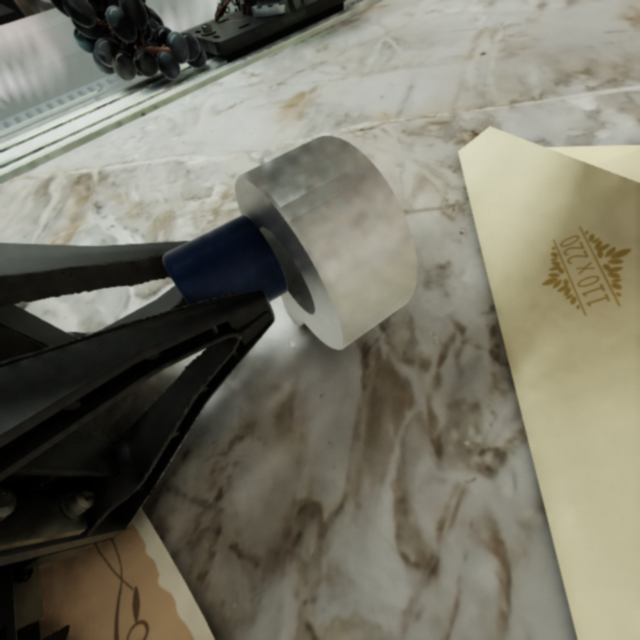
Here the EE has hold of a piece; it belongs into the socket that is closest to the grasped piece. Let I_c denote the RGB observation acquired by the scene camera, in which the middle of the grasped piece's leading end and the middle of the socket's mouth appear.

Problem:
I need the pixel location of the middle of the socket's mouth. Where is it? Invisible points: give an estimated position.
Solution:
(286, 273)

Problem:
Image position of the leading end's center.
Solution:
(264, 255)

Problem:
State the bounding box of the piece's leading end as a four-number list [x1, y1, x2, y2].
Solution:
[241, 214, 288, 292]

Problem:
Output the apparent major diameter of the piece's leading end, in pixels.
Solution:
89

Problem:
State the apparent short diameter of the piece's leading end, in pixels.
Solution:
17

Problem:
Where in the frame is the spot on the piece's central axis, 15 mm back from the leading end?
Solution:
(221, 279)

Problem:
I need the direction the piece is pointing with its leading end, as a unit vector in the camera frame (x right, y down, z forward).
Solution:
[0.81, -0.53, 0.24]

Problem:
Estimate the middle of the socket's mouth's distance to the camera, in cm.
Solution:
7.9 cm

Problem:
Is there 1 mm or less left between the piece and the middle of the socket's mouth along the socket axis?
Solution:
Yes

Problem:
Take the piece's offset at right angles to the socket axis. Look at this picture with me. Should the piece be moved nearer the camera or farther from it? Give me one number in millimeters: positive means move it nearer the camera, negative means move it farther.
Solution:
+10.2 mm

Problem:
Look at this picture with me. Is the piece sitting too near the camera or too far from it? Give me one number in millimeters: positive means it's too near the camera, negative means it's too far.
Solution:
-10.2 mm

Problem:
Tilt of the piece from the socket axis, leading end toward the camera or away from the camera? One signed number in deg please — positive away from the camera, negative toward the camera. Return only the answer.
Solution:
1

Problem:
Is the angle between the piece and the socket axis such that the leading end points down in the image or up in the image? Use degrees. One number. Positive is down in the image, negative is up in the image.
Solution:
1

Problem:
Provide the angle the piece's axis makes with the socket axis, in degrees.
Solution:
2
